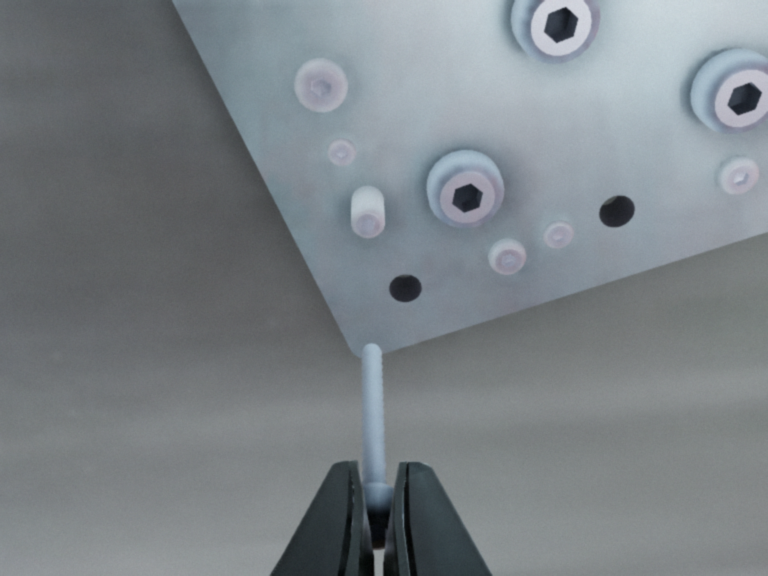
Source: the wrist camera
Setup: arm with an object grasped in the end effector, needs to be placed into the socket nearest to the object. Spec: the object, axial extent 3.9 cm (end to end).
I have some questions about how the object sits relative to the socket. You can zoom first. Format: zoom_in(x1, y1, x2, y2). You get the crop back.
zoom_in(240, 230, 490, 480)
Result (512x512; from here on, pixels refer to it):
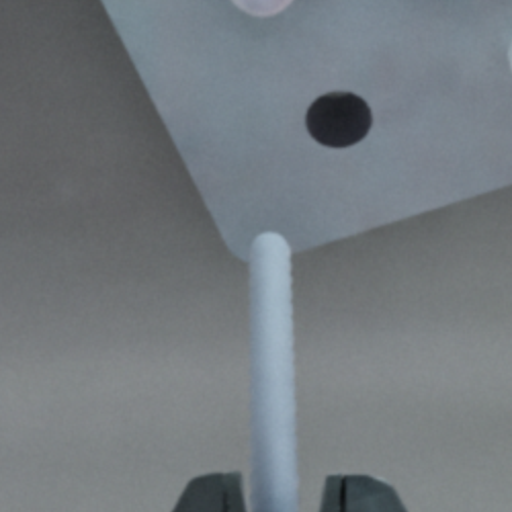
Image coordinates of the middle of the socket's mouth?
(338, 119)
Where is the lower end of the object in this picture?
(269, 246)
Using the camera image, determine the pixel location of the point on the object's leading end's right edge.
(290, 245)
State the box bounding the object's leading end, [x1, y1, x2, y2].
[248, 229, 290, 263]
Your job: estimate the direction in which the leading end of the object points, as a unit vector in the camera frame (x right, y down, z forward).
[-0.03, -0.51, 0.86]
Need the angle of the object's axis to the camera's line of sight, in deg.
36 degrees
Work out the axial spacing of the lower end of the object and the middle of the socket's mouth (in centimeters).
1.43 cm
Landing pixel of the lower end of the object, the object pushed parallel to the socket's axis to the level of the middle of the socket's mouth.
(268, 153)
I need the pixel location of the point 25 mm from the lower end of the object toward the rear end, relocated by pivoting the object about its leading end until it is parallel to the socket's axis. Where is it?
(273, 459)
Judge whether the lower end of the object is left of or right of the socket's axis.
Left
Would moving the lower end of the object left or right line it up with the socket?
Right
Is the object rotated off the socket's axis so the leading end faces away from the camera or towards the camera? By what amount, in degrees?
Away, 1 degree
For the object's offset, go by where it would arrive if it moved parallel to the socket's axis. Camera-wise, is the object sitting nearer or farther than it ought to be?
farther
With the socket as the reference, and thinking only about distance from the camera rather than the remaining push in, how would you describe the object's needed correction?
Closer to the camera
